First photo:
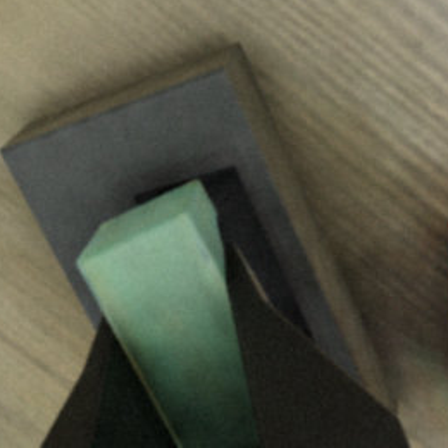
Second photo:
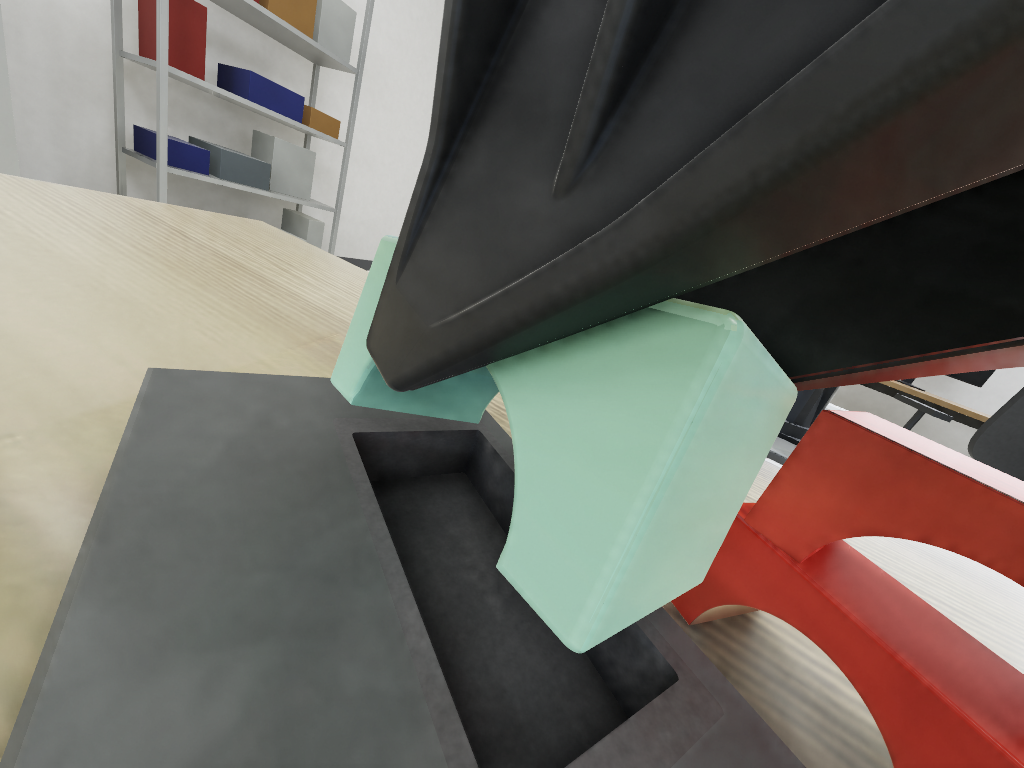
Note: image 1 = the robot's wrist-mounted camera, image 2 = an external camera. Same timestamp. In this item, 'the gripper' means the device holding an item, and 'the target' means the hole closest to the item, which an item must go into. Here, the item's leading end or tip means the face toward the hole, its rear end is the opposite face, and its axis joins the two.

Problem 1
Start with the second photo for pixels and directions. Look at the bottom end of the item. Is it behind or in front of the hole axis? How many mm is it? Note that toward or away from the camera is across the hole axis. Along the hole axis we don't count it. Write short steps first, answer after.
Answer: The second photo: leading end at (483, 467), hole at (484, 531)
The first photo: leading end at (202, 300), hole at (227, 275)
Let g be the gap along the axis, d the offset away from the second photo's camera, and s the offset to the right in the second photo
s ≈ -3.8 mm
In the second photo it looks 8.7 mm out along the axis: 0.75 g + 0.66 d + 0.02 s = 8.7
In the first photo it looks 8.2 mm out along the axis: 0.58 g - 0.81 d + 0.05 s = 8.2
Solving: g = 12.8 mm, d = -1.2 mm
Answer: in front, 1.2 mm

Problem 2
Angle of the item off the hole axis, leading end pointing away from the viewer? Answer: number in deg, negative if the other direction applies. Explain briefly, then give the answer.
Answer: Leading end at (483, 467)
10 mm back along its center line: (507, 409)
If it were straight, that would be at (503, 412)
The difference has a component of 6.4 px away from the viewer
At about 2.76 px/mm, that's 6.4 / 2.76 = 2.3 mm
Its rear end leans asin(2.3 / 10) = 13° that way, so its leading end points toward the viewer
Answer: -13

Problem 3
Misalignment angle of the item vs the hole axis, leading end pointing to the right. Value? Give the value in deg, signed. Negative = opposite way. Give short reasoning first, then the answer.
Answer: Leading end at (483, 467)
10 mm back along its center line: (507, 409)
If it were straight, that would be at (503, 412)
The difference has a component of 2.4 px to the right
At about 6.63 px/mm, that's 2.4 / 6.63 = 0.4 mm
Its rear end leans asin(0.4 / 10) = 2° that way, so its leading end points to the left
Answer: -2

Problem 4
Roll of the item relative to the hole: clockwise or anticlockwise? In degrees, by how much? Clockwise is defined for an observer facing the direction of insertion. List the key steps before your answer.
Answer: Across its leading end, its midline runs from (399, 394) to (655, 615)
Matched to the hole, that would run from (412, 397) to (641, 621)
So it's rolled about 6° anticlockwise
Answer: anticlockwise, 6°

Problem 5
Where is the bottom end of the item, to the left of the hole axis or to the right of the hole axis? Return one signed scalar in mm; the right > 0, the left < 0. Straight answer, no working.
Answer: -3.8

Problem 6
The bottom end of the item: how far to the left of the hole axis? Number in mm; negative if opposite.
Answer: 3.8
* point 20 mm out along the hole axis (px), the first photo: (212, 318)
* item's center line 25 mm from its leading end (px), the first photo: (191, 343)
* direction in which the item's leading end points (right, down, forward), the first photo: [0.25, -0.20, 0.95]
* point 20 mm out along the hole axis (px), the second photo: (522, 433)
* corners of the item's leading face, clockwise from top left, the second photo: (327, 381), (454, 404), (701, 587), (575, 663)
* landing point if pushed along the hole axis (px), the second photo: (461, 528)
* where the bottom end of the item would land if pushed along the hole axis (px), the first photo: (212, 273)
